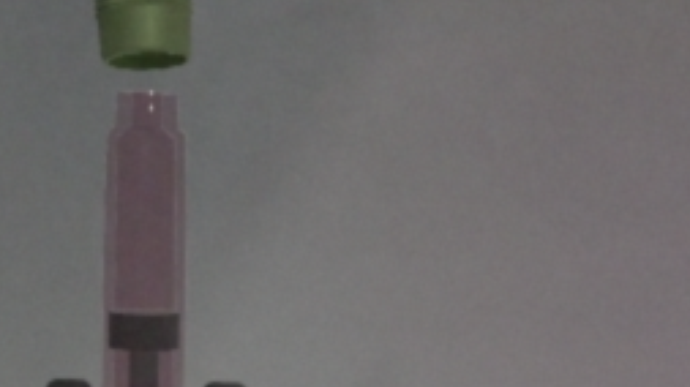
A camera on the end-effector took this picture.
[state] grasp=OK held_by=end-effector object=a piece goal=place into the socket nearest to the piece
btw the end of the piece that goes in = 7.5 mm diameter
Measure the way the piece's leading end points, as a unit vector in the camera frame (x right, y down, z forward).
[0.03, -0.98, -0.17]
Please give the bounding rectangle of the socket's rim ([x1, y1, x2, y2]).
[108, 52, 186, 69]
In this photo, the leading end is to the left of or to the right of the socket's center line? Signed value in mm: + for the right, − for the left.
-0.1
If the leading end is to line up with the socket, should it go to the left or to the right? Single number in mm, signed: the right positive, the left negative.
0.1
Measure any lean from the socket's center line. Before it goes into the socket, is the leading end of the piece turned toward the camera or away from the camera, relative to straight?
toward
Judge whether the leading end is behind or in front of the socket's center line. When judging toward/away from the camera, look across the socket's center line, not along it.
in front
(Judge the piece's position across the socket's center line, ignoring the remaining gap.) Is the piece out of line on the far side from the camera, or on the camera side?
On the camera side, 3.0 mm.
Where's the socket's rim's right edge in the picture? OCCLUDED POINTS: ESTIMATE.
(186, 59)
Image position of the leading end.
(147, 92)
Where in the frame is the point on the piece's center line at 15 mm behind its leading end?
(145, 260)
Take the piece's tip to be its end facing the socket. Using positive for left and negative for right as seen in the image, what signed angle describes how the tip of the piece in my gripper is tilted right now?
-4°
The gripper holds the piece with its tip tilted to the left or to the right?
The tip is tilted to the right.
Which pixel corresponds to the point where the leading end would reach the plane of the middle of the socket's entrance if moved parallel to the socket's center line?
(145, 54)
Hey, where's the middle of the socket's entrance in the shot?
(147, 61)
